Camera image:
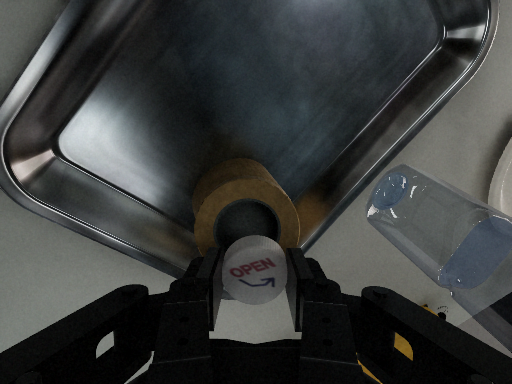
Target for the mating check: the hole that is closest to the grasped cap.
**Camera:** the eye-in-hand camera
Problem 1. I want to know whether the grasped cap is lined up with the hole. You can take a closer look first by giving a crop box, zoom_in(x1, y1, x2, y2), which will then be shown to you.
zoom_in(140, 130, 340, 330)
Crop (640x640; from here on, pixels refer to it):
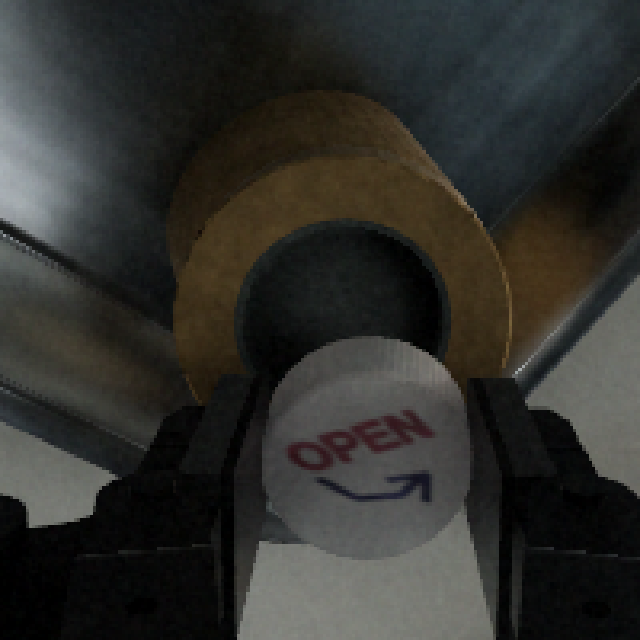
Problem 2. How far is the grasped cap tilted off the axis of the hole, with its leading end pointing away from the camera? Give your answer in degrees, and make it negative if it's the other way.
-5
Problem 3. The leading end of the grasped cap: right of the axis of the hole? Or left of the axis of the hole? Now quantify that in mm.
4.1 mm right
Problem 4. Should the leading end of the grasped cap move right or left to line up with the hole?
Left
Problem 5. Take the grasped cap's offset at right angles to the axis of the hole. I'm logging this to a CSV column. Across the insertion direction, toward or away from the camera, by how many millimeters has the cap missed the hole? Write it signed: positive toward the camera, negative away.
-13.4
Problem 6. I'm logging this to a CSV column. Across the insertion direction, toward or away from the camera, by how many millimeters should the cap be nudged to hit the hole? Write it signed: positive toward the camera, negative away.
13.4
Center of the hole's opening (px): (343, 323)
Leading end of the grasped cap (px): (367, 428)
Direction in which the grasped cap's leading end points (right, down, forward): [0.01, -0.25, 0.97]
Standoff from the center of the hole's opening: 12.8 mm
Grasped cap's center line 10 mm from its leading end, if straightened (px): (367, 455)
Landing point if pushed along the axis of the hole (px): (366, 399)
